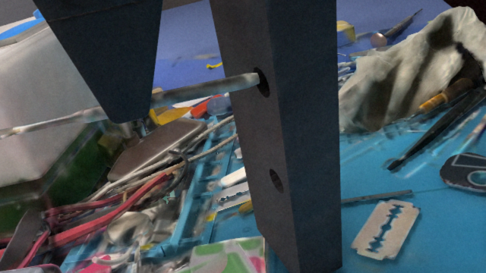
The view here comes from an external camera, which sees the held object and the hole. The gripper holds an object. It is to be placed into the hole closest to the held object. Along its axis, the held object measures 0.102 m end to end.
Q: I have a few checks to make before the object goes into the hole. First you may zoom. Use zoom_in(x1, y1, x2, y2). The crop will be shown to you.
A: zoom_in(160, 20, 280, 140)
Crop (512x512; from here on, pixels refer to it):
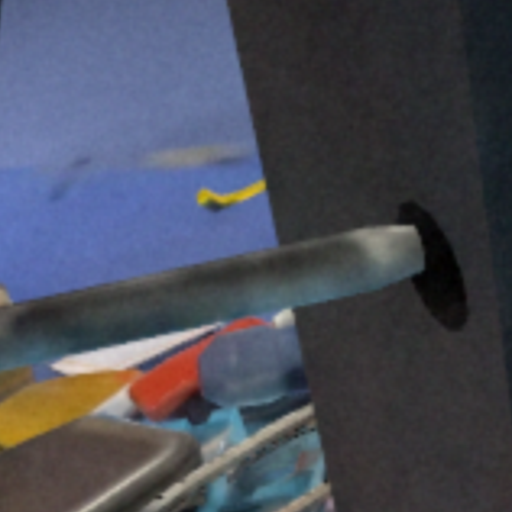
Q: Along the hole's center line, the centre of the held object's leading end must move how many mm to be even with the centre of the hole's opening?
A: 1.0 mm
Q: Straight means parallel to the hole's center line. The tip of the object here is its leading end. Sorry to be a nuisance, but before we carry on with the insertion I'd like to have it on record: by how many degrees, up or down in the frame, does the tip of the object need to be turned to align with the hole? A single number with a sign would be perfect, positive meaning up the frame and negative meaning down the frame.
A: +9°
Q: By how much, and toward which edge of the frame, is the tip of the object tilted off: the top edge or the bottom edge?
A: 9° toward the bottom edge
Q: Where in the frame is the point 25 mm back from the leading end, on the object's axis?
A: [83, 329]
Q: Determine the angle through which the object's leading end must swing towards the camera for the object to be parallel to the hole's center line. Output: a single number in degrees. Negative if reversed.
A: -9
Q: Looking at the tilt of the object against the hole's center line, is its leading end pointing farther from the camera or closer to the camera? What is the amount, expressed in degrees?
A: closer, 9°
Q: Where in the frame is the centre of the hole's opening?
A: [431, 267]
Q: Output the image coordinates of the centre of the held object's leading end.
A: [418, 247]
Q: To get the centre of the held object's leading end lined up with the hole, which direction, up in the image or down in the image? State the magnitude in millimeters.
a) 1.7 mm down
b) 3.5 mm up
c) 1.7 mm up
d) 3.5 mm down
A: a
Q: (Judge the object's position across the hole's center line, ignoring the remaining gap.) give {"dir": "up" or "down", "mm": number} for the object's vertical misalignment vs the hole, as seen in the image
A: {"dir": "up", "mm": 1.7}
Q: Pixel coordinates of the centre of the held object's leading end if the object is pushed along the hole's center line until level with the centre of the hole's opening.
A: [429, 242]
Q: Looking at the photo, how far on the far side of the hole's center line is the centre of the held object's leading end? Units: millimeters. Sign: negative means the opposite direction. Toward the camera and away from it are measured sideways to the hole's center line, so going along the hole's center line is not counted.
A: -1.5
